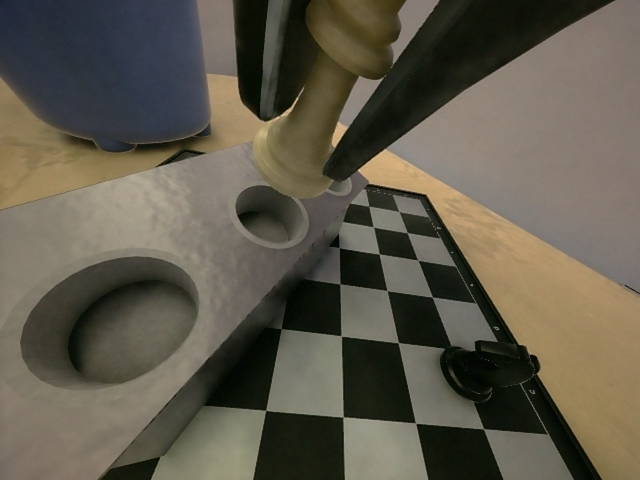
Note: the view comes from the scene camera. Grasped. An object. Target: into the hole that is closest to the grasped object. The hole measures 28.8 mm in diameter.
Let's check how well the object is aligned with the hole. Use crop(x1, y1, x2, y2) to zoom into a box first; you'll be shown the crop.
crop(120, 0, 500, 380)
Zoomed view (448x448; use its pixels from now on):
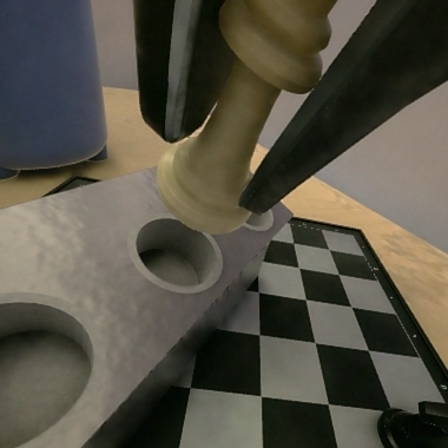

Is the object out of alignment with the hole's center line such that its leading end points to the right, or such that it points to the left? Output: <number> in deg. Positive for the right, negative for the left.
2

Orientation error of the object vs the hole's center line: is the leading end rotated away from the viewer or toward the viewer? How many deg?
Away, 10°

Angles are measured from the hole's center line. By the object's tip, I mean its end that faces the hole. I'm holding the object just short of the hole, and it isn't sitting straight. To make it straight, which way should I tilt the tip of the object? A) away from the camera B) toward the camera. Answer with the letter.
B

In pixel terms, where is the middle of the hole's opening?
(179, 250)

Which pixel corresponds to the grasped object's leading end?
(205, 193)

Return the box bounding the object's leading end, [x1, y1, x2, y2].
[155, 155, 248, 235]

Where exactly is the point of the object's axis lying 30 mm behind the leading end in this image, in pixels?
(263, 65)

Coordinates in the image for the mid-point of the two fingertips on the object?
(229, 144)

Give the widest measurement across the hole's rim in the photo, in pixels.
85 px

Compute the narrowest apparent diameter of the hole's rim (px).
62 px

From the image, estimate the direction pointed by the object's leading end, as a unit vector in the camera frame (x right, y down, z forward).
[-0.42, 0.35, 0.84]

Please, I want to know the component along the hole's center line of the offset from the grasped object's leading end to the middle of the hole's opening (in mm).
25.6 mm

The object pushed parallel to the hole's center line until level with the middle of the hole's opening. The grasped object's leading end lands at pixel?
(177, 249)

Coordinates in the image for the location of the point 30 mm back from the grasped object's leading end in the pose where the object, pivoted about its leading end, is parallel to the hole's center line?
(274, 61)
